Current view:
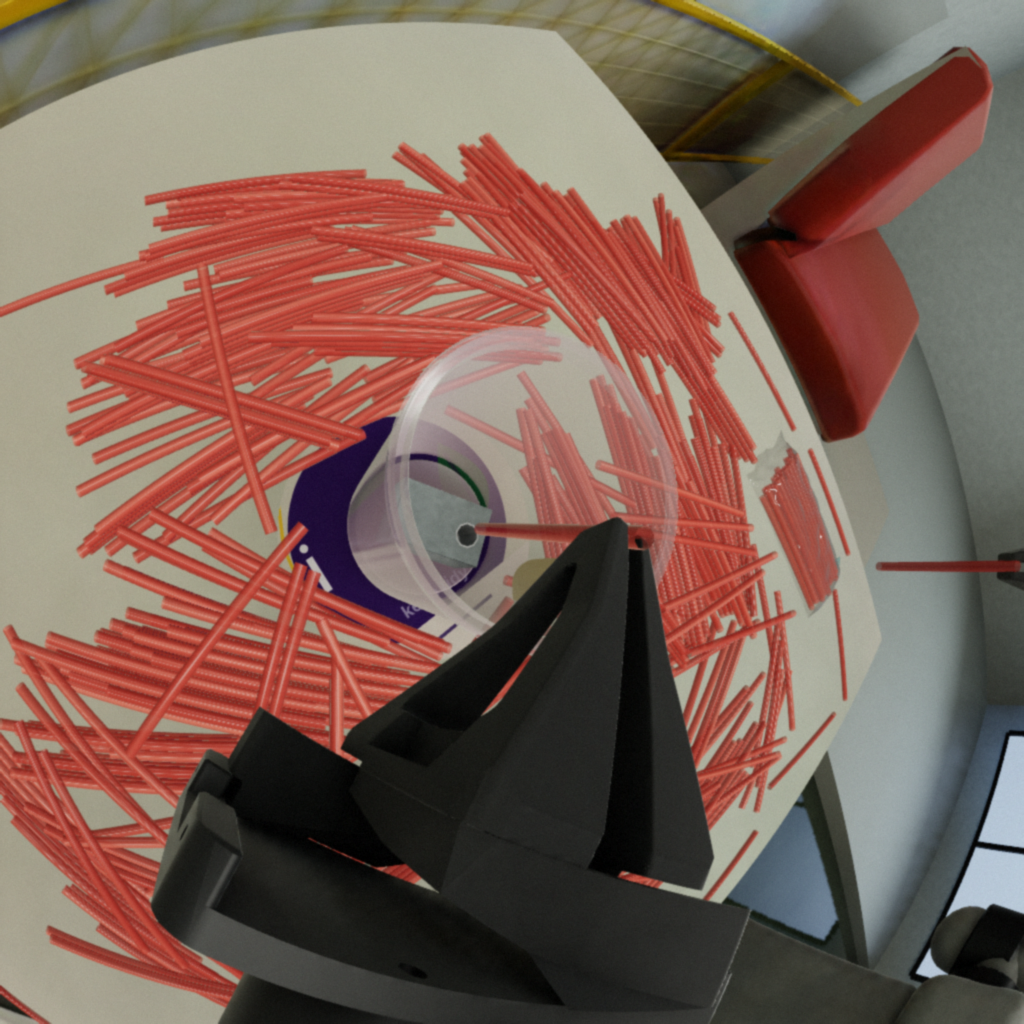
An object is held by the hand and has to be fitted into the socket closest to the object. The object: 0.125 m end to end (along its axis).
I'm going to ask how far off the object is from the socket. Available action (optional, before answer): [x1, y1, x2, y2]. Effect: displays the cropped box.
[430, 470, 530, 570]
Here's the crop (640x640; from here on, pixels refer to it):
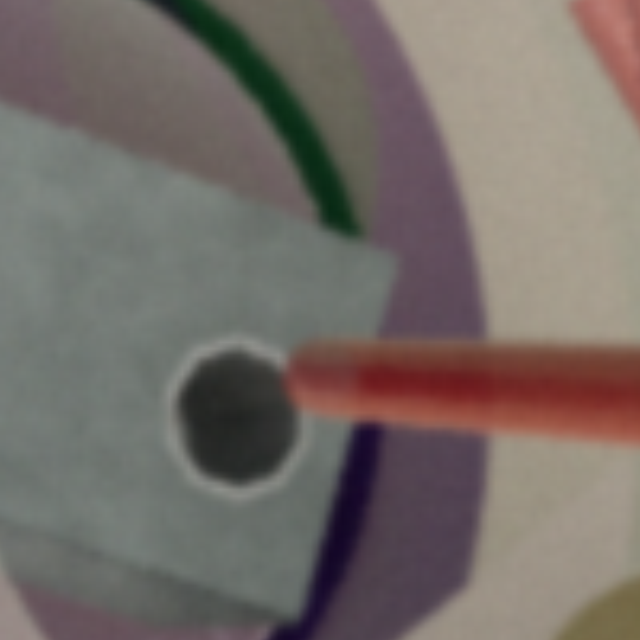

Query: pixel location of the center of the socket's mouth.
(237, 417)

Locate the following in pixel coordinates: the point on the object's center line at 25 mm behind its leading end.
(436, 383)

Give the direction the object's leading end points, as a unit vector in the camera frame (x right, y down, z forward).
[-0.36, 0.01, 0.93]

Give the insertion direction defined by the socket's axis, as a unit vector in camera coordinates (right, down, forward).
[-0.46, 0.12, 0.88]

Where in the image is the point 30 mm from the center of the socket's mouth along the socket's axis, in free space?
(418, 379)

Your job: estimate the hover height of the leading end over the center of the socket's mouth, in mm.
1.8 mm

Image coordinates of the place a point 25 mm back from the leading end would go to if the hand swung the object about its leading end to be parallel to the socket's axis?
(476, 341)

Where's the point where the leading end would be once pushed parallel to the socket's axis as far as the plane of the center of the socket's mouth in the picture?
(310, 378)

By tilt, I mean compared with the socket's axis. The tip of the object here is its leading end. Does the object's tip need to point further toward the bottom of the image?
Yes

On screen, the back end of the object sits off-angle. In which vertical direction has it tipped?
Down

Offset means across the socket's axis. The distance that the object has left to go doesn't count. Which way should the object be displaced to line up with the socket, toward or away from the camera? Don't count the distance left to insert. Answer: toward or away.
toward

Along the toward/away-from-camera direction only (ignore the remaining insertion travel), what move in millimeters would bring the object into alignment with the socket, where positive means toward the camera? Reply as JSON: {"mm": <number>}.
{"mm": 6.1}

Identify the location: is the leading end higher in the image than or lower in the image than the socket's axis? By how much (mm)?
Higher, 1.6 mm

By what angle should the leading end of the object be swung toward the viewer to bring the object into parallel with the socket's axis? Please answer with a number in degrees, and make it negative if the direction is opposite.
8

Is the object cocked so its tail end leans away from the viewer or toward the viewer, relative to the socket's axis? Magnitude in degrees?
Toward, 8°
